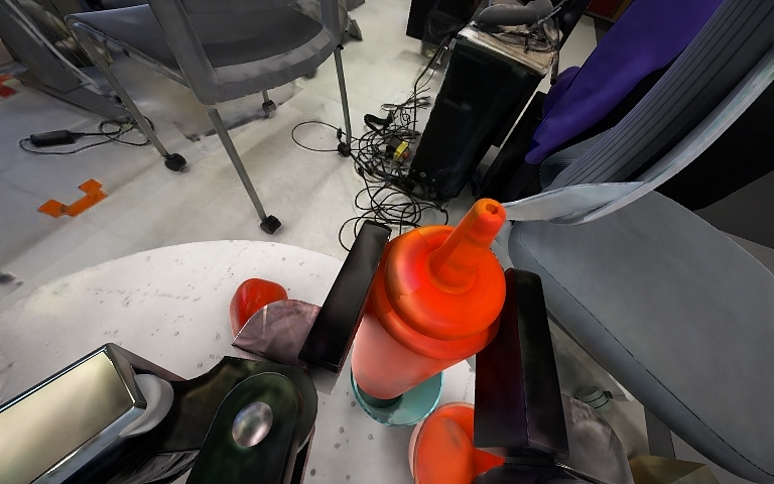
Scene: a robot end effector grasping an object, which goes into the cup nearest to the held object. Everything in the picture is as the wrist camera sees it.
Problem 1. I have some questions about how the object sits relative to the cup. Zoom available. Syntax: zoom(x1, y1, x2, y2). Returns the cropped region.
zoom(260, 150, 540, 430)
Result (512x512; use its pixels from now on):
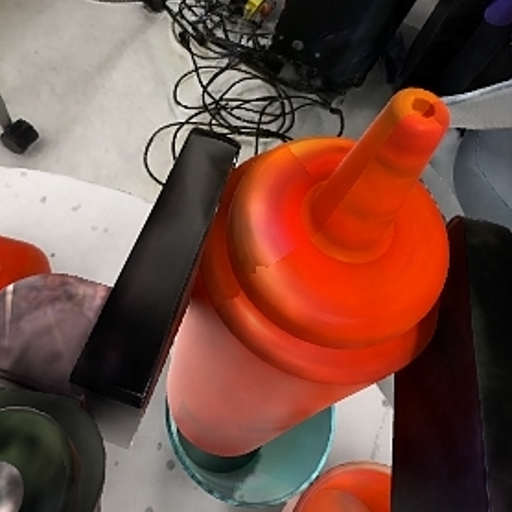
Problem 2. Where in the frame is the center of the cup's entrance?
(252, 403)
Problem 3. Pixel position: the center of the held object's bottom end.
(227, 385)
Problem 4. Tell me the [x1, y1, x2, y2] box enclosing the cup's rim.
[169, 321, 331, 501]
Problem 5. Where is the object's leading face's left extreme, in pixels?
(166, 383)
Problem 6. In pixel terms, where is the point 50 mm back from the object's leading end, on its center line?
(269, 347)
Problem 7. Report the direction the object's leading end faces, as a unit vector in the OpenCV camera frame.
[-0.17, 0.53, 0.83]
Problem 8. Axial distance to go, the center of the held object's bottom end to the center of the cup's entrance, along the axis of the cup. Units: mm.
Hard to tell when looking along the axis: probably 0 to 15 mm. A side view would settle it.
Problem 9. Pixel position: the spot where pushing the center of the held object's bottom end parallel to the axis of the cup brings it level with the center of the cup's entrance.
(226, 386)
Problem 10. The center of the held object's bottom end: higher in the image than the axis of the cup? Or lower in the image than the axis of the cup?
higher
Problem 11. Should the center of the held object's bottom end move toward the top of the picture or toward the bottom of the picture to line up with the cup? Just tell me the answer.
down
